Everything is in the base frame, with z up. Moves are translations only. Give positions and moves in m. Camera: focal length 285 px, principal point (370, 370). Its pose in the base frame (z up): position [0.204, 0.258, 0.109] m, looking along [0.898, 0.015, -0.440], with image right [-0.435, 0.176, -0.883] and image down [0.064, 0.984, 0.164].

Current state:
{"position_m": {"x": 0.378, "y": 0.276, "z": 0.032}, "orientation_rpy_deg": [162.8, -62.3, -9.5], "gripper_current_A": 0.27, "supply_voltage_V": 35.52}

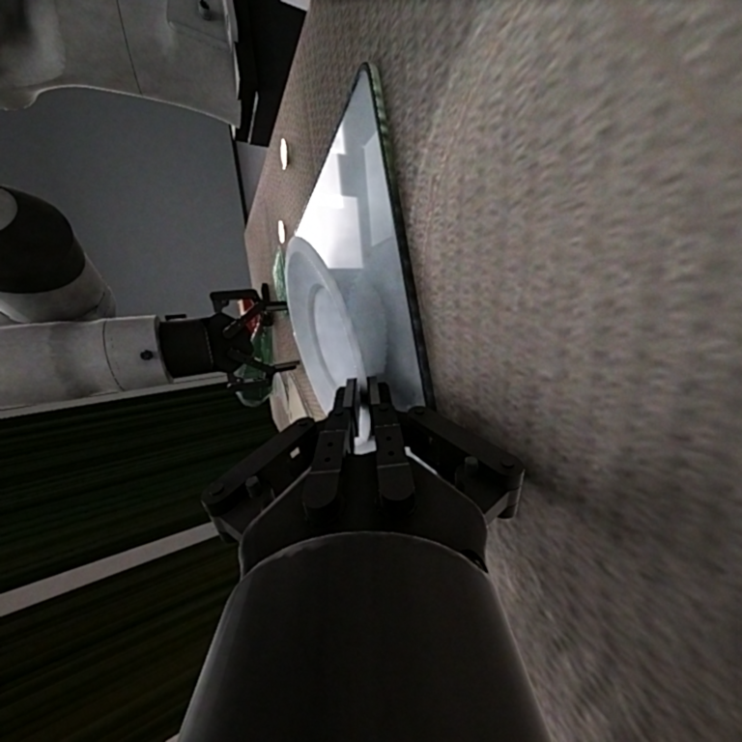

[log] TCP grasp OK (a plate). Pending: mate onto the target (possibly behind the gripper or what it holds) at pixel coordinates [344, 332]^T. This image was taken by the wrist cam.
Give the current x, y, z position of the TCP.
{"x": 0.378, "y": 0.276, "z": 0.032}

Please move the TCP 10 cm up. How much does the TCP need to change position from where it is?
{"x": 0.000, "y": 0.000, "z": 0.100}
